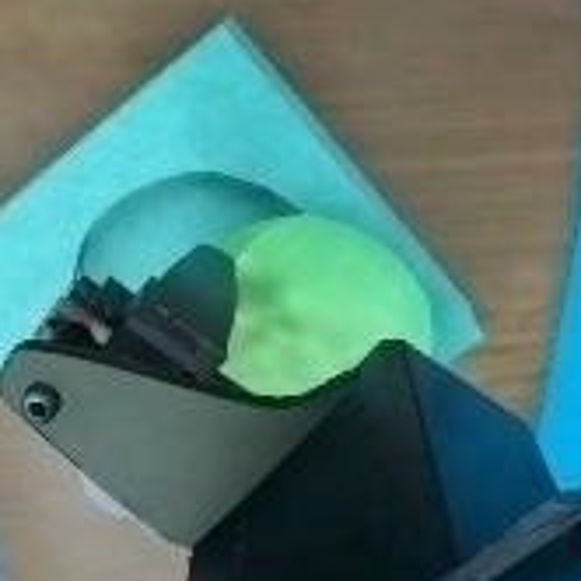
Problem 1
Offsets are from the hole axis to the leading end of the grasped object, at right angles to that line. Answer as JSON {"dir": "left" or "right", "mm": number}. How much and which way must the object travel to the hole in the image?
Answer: {"dir": "left", "mm": 21.9}

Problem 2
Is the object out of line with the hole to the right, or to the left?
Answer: right

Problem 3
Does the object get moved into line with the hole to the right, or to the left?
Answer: left

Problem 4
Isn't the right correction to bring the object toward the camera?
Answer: Yes

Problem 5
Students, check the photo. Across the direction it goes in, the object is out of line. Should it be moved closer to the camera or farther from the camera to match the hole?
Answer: Closer
